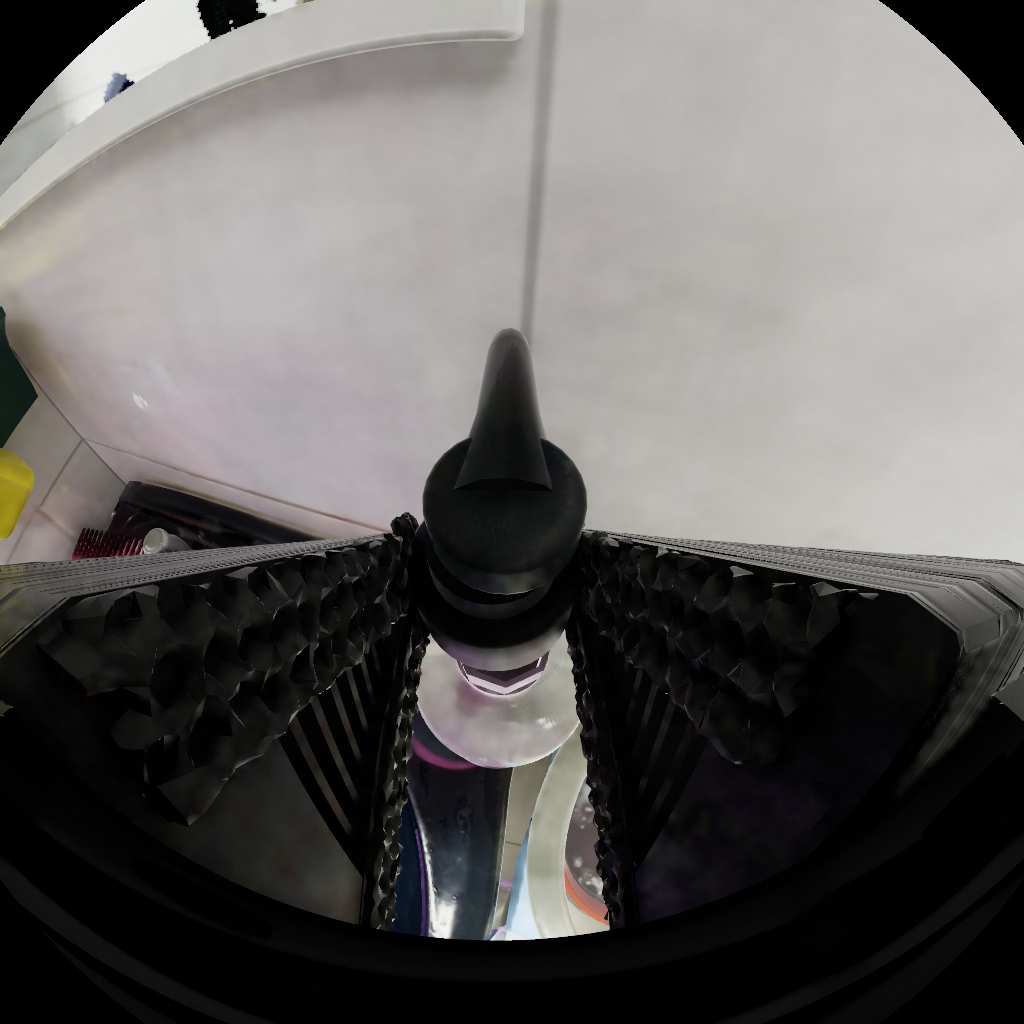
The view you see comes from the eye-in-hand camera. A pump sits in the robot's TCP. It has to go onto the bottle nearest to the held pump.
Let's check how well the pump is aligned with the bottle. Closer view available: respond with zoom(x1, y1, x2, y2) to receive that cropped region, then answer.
zoom(310, 440, 710, 840)
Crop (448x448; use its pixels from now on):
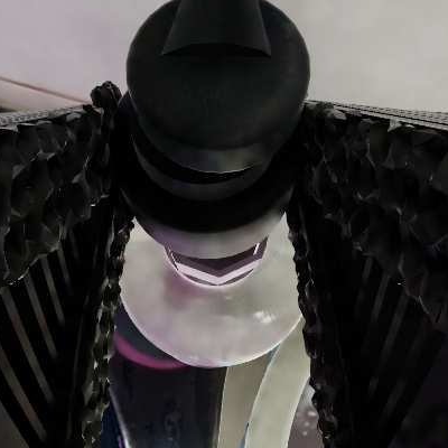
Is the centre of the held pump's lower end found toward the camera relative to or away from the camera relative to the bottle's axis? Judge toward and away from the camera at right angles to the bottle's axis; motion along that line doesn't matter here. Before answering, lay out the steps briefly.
Leading end at [208, 174], bottle at [216, 219]
Gap along the axis ≈ 19.9 mm
Pushed straight on, it lands at [207, 205]
Its miss has a component of 14.0 px away from the camera
Scale that way ≈ 4.4 px/mm
Offset = 14.0 / 4.4 = 3.2 mm
=> away
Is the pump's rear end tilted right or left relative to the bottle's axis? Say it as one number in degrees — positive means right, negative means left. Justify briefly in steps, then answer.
Leading end at [208, 174]
30 mm back along its center line: [204, 92]
If it were straight, that would be at [209, 93]
The difference has a component of 4.7 px left
At about 8.0 px/mm, that's 4.7 / 8.0 = 0.6 mm
Its rear end leans asin(0.6 / 30) = 1° that way, so its leading end points right
=> -1
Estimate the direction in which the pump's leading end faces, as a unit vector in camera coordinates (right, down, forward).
[-0.02, 0.51, 0.86]
